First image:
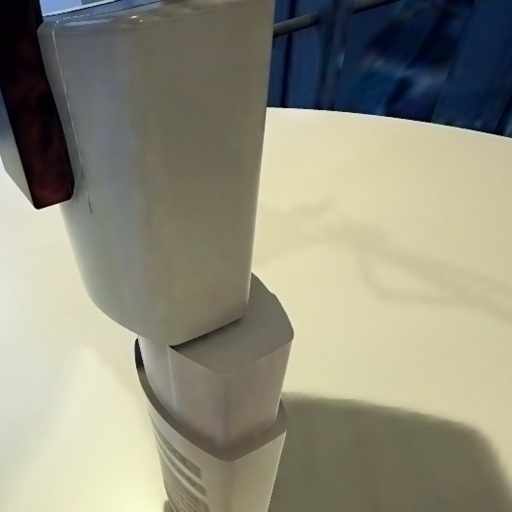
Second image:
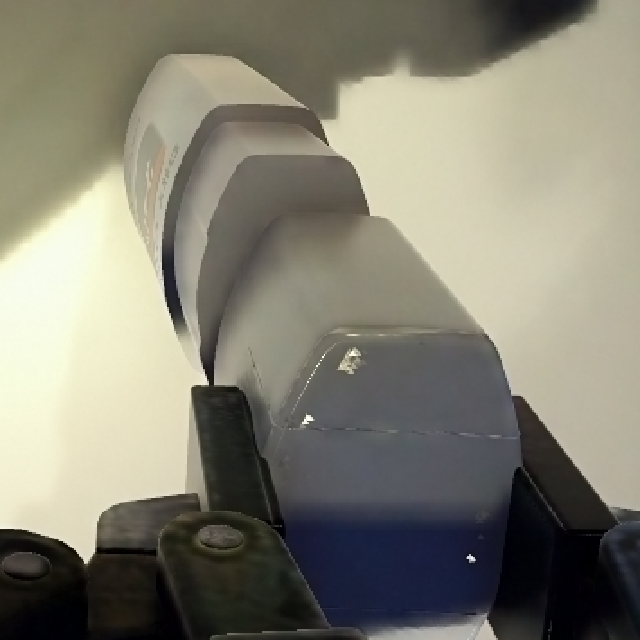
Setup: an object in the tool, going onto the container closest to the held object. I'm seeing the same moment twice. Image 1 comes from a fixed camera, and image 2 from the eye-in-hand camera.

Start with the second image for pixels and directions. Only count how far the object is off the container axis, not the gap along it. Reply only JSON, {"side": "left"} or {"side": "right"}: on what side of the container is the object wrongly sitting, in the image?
{"side": "right"}

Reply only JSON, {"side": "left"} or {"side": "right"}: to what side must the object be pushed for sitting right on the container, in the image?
{"side": "left"}

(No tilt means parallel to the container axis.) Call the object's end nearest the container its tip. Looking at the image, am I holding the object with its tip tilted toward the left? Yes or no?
No

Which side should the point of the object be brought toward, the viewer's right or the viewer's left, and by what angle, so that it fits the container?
The viewer's left, 3.0°

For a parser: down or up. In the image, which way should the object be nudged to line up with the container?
up

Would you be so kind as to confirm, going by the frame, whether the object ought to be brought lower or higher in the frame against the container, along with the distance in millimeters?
Higher, 10.2 mm

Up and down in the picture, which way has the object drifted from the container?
Down

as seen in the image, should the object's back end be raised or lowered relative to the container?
it should be raised.
